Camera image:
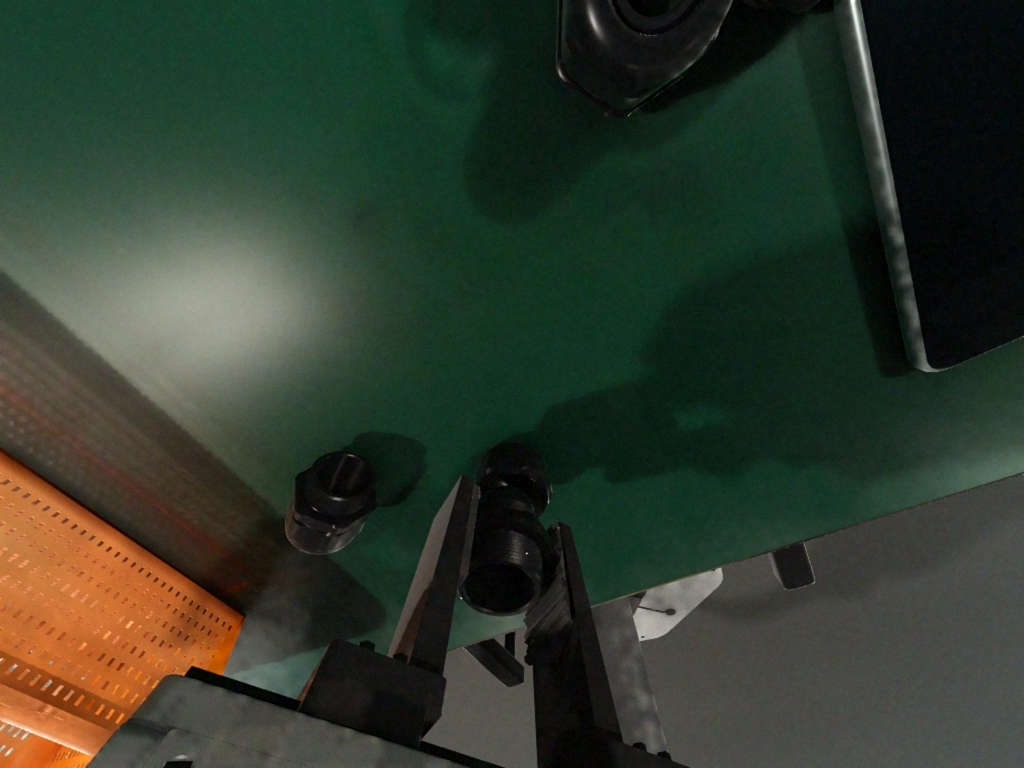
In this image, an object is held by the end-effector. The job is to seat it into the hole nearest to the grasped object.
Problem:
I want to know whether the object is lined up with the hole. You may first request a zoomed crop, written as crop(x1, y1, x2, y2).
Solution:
crop(390, 390, 610, 610)
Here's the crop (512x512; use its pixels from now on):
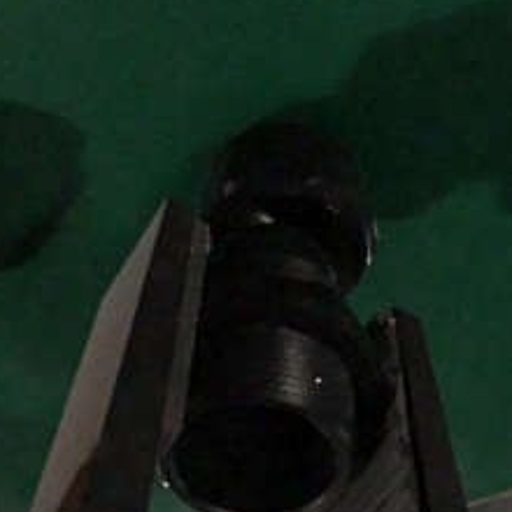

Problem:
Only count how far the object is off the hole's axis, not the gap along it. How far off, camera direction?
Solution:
3.2 mm too close to the camera.

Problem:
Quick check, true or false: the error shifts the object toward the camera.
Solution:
True

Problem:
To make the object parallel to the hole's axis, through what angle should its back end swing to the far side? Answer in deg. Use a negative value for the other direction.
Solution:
4

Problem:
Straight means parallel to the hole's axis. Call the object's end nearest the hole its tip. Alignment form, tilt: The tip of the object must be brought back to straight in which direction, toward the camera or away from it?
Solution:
The tip must be brought back 4° toward the camera.

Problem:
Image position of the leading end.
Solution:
[269, 261]

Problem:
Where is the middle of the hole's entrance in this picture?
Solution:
[283, 254]

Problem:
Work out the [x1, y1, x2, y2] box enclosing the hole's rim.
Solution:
[207, 196, 358, 307]

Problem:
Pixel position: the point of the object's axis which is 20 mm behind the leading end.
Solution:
[263, 336]

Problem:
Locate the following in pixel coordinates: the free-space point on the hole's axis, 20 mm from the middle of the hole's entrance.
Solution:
[279, 330]

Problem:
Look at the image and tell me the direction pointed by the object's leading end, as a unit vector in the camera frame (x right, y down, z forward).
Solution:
[0.03, -0.41, 0.91]

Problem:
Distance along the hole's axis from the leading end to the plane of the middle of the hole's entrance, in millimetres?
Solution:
5.3 mm

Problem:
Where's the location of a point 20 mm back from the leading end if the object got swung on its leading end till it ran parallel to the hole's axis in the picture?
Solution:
[263, 341]

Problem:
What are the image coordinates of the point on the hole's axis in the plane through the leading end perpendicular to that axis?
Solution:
[282, 272]

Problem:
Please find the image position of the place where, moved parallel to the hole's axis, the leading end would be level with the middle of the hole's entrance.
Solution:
[270, 242]
